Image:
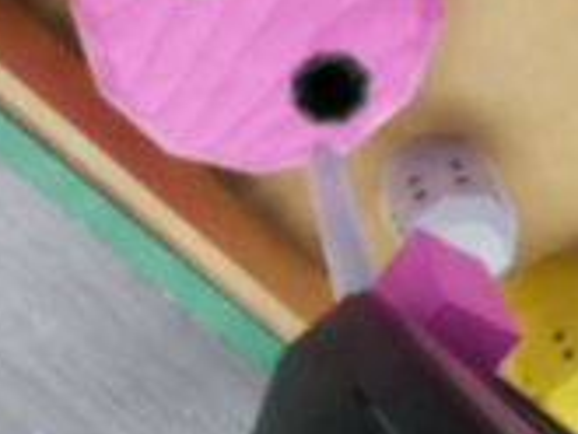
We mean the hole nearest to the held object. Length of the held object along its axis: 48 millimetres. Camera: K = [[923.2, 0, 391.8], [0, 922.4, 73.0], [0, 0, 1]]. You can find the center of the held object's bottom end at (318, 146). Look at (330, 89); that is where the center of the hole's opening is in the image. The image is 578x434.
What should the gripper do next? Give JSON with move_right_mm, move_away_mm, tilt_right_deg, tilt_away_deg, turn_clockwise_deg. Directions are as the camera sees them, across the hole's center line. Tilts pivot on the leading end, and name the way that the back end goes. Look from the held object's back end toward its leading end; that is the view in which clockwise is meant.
{"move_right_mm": 2.9, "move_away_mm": -3.3, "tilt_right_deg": -2, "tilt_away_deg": 1, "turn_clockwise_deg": 0}
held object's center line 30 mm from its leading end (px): (356, 290)
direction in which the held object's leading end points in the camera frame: [-0.19, -0.35, 0.92]
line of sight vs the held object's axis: 26°
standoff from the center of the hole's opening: 8.3 mm
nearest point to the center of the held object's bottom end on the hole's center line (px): (337, 116)
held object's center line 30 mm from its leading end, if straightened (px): (347, 298)
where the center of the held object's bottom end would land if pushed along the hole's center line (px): (313, 117)
